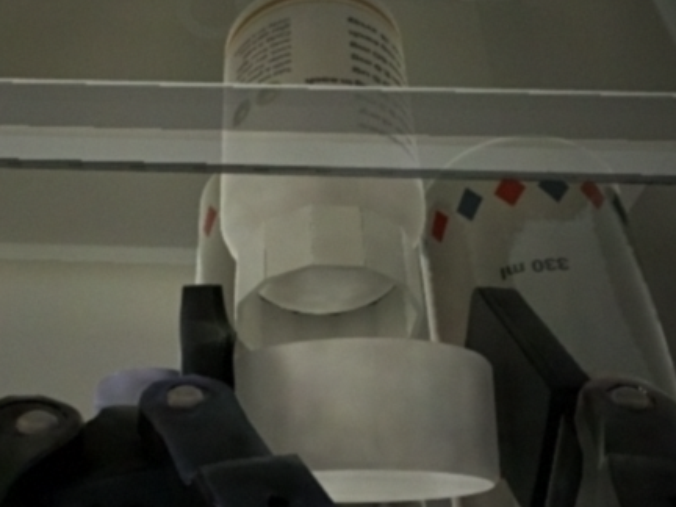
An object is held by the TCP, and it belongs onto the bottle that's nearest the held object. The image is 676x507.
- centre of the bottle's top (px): (327, 323)
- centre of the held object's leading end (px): (350, 372)
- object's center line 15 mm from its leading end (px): (354, 465)
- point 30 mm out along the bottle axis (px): (333, 457)
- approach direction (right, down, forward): [0.05, -0.79, 0.61]
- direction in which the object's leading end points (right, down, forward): [0.01, -0.95, 0.32]
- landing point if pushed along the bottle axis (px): (342, 240)
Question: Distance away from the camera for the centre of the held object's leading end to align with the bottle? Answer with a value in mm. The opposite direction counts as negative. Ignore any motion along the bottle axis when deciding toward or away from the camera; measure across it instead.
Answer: 26.0
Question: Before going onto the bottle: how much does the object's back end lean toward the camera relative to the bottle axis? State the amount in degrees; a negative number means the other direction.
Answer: -19
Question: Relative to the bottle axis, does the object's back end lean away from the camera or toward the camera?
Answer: away
